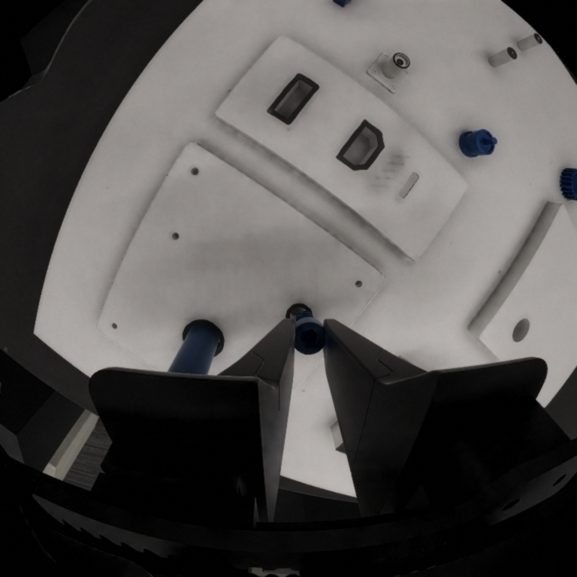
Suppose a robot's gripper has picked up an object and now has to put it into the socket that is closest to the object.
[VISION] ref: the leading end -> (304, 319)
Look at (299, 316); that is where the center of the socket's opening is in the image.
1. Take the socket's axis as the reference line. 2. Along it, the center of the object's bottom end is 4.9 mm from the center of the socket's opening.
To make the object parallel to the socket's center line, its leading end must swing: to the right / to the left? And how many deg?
0°
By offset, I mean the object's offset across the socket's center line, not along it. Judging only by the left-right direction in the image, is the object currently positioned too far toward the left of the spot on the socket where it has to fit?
No
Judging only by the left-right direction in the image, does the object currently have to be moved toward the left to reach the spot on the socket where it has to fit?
Yes
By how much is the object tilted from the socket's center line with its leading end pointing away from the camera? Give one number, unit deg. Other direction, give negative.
10
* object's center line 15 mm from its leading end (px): (306, 328)
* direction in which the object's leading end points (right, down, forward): [0.00, -0.15, 0.99]
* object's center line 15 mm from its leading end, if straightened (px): (308, 334)
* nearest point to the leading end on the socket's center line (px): (300, 320)
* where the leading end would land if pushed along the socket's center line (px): (303, 315)
